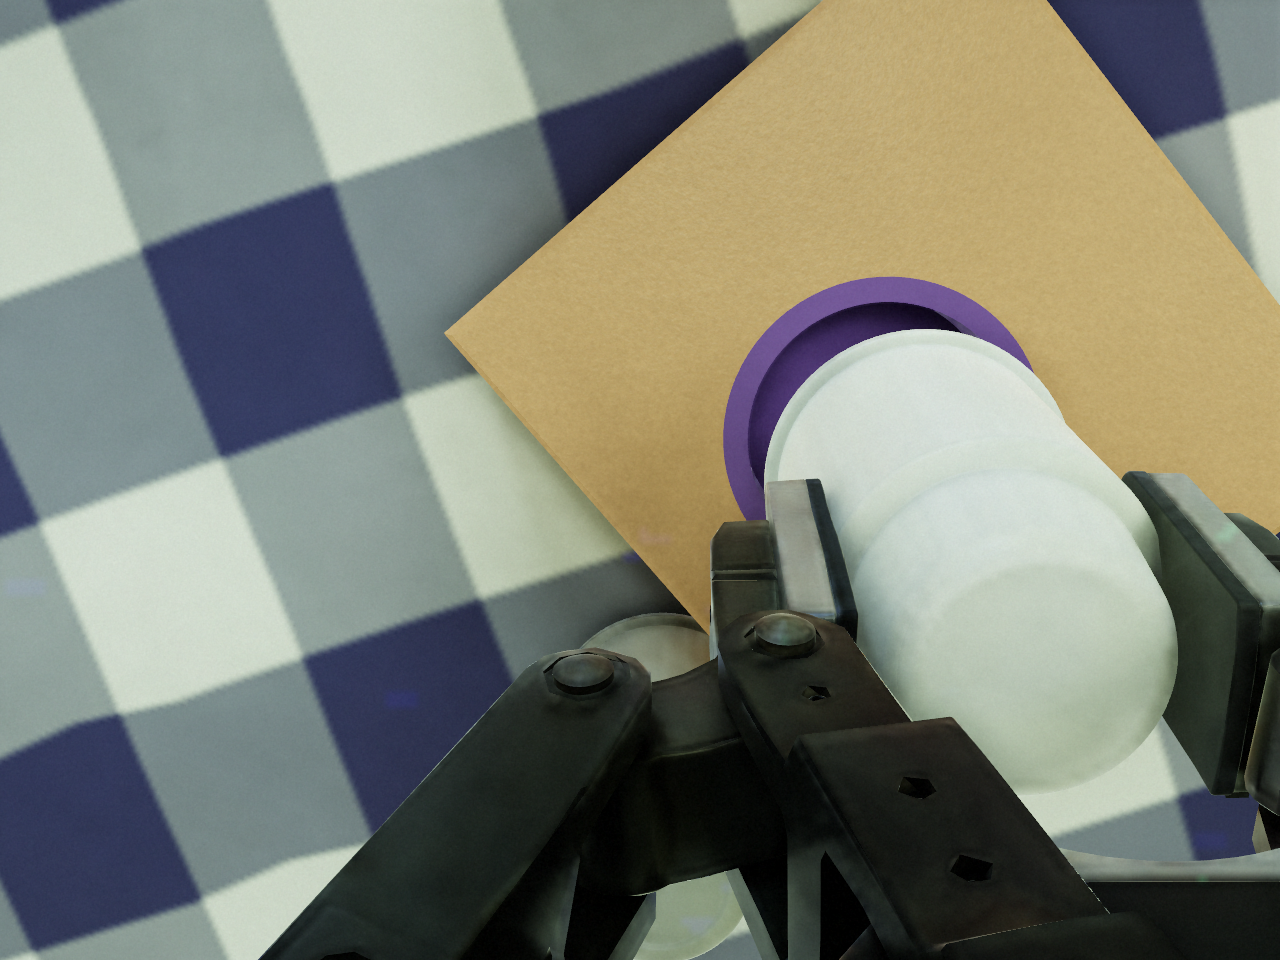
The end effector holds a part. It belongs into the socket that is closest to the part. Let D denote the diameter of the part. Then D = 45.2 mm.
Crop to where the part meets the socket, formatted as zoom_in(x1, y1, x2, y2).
zoom_in(440, 140, 1100, 800)
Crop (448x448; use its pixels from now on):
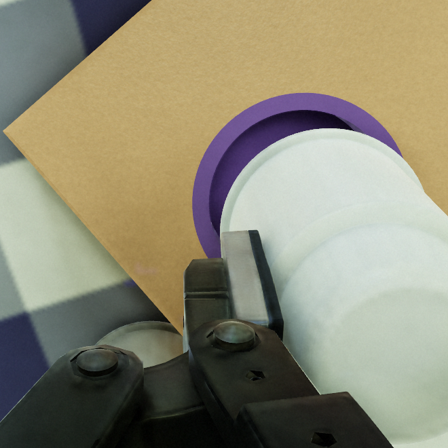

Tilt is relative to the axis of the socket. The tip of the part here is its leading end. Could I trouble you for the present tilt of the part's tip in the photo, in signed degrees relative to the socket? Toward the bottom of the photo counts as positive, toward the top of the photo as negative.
-5°

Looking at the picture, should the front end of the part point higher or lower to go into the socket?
lower

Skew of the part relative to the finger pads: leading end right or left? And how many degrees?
0°

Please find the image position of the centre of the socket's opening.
(300, 202)

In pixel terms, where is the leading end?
(322, 229)

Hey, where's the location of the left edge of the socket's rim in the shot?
(208, 201)

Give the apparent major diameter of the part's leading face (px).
209 px

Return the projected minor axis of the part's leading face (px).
194 px

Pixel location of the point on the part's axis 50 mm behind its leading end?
(374, 313)

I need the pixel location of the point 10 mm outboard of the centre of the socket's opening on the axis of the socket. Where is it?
(307, 209)

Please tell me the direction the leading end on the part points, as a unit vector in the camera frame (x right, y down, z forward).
[0.02, -0.28, 0.96]

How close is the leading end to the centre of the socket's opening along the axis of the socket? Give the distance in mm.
Unclear from nearly end-on: about 27 to 51 mm. A side view would settle it.

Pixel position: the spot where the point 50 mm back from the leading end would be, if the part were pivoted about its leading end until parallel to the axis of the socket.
(374, 288)

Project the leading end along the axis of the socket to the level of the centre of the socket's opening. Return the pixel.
(301, 204)

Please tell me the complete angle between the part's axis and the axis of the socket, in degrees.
5°
